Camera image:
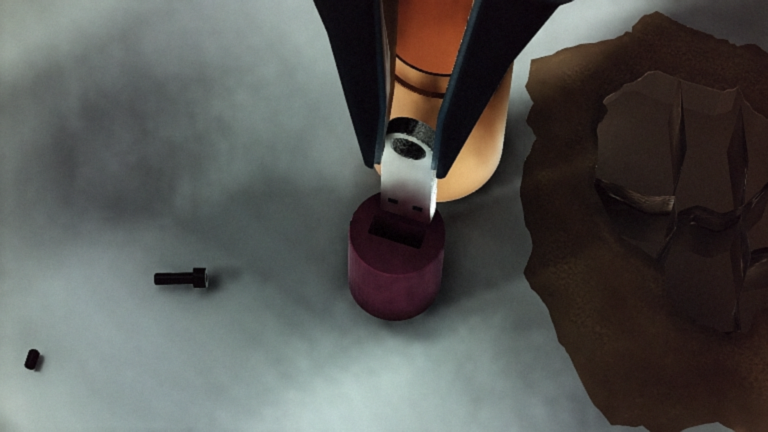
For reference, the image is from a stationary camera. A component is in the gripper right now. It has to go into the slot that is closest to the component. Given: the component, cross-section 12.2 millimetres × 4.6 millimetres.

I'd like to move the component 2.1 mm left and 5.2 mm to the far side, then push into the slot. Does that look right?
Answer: No. That move goes the wrong way. Shift the component 2.1 mm left and 5.2 mm to the near side. Then slide it straight in.

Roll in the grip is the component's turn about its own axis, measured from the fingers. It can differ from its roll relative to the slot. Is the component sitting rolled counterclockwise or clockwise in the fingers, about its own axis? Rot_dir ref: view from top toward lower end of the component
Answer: Clockwise

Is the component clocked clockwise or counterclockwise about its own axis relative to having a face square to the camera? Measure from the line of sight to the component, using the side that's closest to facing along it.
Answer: Clockwise

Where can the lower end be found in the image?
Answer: (407, 209)

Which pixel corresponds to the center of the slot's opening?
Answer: (397, 231)

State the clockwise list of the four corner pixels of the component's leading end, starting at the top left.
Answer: (386, 193), (435, 208), (429, 225), (379, 209)

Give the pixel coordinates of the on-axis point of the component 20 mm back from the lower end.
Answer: (409, 168)

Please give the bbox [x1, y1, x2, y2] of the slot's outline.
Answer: [367, 213, 427, 249]

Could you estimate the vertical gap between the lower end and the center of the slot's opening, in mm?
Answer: 1.7

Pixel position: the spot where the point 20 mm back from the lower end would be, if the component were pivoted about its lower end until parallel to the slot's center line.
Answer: (410, 169)

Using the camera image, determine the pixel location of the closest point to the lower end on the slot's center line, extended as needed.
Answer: (397, 228)

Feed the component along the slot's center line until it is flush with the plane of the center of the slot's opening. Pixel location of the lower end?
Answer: (407, 212)
